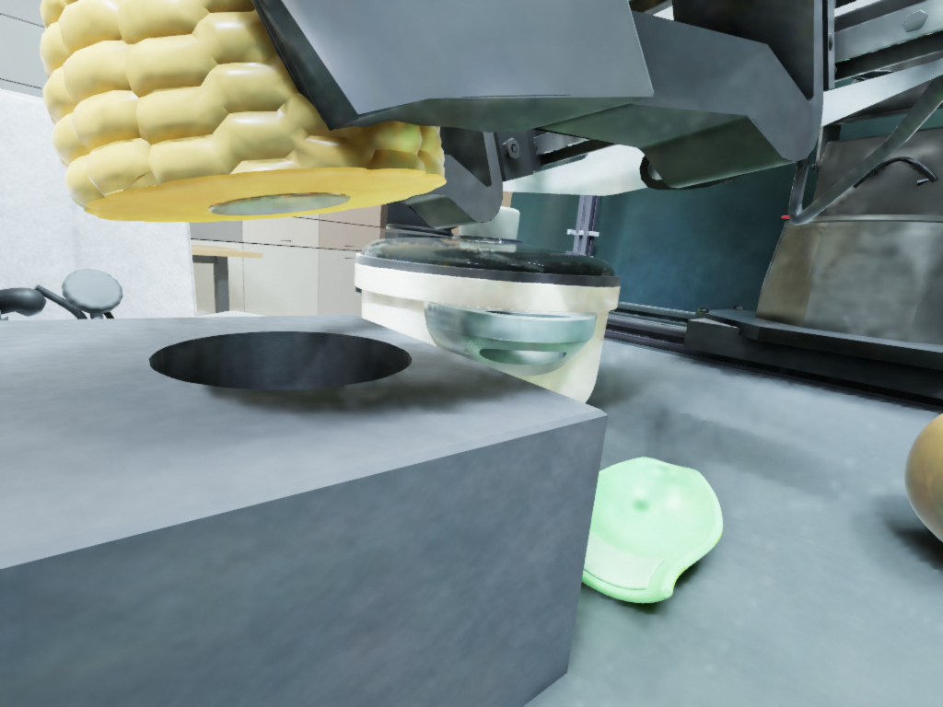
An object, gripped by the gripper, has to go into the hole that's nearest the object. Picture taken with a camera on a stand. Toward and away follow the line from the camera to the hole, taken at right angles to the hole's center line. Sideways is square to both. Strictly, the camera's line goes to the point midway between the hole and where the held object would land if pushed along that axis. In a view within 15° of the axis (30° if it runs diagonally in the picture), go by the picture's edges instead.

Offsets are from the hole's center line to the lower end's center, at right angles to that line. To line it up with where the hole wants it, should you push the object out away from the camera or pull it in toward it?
Push out

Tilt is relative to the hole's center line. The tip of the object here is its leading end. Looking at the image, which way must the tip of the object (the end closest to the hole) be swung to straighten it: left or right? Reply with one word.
left

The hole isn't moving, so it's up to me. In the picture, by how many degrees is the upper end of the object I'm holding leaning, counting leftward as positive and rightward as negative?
11°

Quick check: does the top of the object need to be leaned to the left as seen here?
No.

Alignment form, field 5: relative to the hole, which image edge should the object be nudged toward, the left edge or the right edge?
Right edge

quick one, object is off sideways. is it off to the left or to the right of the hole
to the left
